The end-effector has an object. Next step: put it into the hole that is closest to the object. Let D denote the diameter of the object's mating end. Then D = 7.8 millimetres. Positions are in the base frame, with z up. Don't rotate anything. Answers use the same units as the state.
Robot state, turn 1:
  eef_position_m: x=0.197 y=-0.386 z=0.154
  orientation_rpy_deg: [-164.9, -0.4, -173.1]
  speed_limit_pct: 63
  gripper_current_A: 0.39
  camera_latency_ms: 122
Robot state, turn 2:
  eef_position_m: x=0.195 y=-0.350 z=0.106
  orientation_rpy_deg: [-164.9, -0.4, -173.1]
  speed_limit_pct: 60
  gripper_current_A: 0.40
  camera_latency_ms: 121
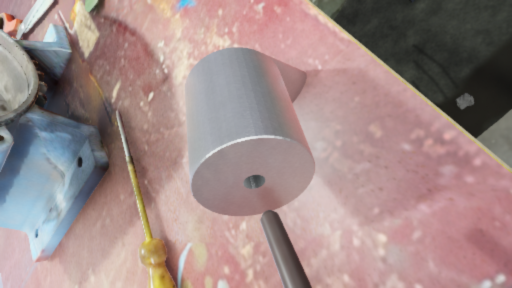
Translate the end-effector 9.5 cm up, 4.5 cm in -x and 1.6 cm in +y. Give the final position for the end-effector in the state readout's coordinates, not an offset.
x=0.150 y=-0.334 z=0.201

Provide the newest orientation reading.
[-164.9, -0.4, -173.1]
